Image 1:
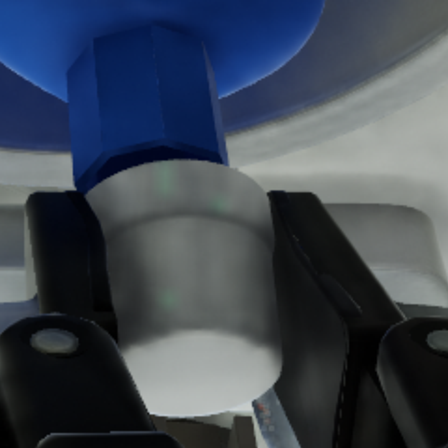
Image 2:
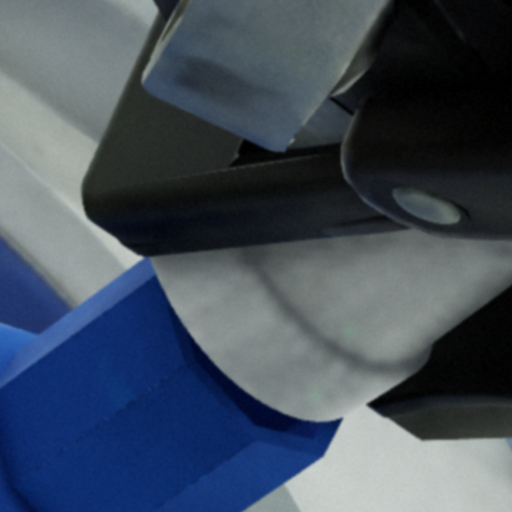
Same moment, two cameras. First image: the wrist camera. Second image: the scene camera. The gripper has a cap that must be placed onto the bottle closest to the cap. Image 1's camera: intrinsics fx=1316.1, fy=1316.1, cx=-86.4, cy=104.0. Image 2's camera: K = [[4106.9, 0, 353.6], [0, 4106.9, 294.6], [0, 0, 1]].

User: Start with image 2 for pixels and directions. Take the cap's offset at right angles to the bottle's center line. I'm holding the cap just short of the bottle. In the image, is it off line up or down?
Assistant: up

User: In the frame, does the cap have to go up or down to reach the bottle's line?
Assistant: It has to go down in the frame.

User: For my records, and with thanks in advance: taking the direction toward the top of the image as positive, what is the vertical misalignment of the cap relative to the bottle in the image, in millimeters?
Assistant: +4 mm

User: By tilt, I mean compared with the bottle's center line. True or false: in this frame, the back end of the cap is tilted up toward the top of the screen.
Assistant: False

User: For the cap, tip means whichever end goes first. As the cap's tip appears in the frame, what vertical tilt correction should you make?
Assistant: Tip tilted down
